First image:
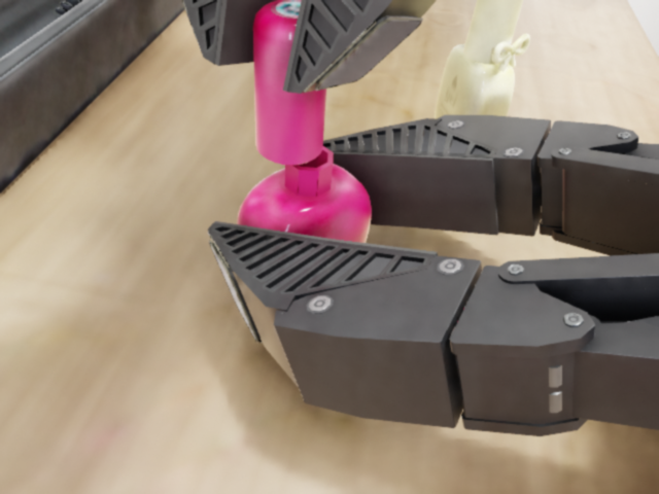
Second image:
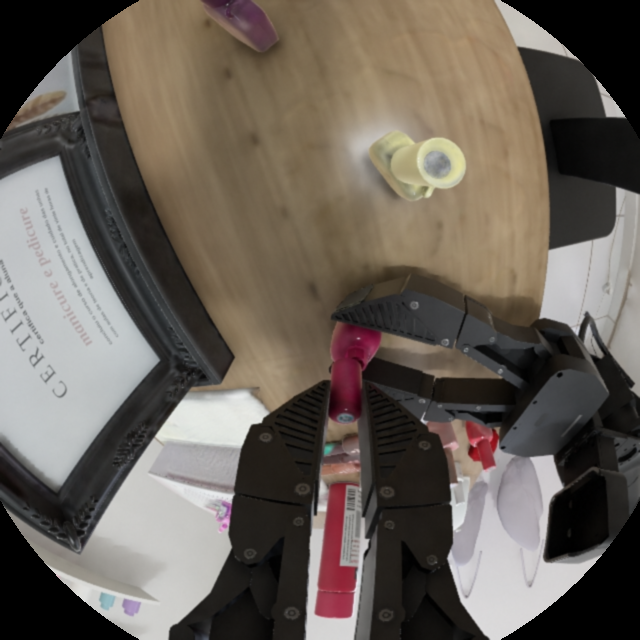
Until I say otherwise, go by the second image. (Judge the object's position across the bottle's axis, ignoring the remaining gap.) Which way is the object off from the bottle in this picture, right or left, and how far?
Left, 5.8 mm
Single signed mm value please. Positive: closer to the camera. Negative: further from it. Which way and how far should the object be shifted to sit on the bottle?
0.8
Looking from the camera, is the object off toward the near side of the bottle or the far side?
Far side
